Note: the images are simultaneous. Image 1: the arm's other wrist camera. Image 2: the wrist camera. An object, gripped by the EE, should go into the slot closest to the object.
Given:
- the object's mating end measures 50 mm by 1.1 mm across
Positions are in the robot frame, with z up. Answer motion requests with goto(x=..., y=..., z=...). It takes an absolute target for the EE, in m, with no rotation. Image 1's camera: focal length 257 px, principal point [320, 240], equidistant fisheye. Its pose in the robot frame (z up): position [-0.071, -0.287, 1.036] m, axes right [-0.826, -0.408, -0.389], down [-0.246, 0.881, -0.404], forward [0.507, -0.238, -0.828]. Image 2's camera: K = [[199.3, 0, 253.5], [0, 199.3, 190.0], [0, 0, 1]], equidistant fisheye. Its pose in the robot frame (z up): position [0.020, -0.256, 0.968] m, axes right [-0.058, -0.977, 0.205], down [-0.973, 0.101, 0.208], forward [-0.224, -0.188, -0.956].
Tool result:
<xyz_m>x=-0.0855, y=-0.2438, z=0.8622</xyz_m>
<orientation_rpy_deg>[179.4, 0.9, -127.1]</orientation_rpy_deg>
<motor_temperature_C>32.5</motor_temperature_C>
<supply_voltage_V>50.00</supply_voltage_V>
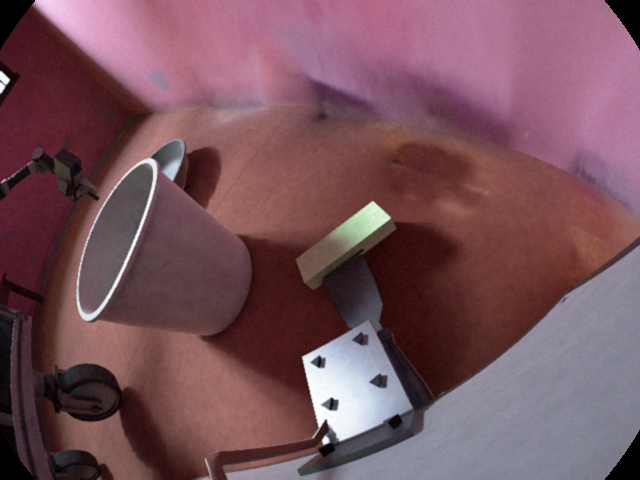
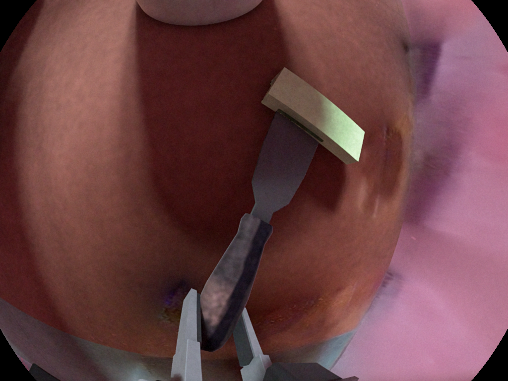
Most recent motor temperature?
32.5 C
